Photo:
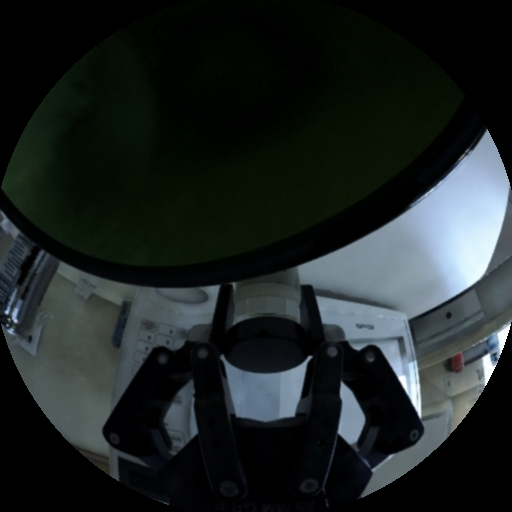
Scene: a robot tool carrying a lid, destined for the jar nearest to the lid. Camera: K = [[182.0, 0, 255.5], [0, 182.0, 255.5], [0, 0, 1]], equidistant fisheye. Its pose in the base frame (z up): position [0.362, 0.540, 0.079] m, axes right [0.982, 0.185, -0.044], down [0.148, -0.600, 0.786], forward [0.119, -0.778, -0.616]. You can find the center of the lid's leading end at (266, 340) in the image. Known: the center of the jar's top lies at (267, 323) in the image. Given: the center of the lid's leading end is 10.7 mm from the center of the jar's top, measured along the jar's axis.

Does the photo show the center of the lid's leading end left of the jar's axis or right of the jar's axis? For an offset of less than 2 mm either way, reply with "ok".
ok
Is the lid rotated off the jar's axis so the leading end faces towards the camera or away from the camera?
away
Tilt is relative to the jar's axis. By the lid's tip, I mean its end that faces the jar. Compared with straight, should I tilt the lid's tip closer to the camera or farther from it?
Closer to the camera.
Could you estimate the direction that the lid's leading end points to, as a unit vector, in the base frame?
[0.05, -0.35, -0.94]
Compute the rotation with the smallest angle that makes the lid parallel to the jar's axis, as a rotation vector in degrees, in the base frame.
[20, 3, 0]
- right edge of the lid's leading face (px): (305, 338)
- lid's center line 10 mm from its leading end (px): (266, 356)
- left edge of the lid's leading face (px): (226, 339)
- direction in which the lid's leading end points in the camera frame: [0.02, -0.52, 0.85]
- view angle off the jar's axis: 73°
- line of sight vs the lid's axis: 58°
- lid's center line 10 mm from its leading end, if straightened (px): (265, 358)
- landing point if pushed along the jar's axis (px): (266, 322)
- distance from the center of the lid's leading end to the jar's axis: 1 mm
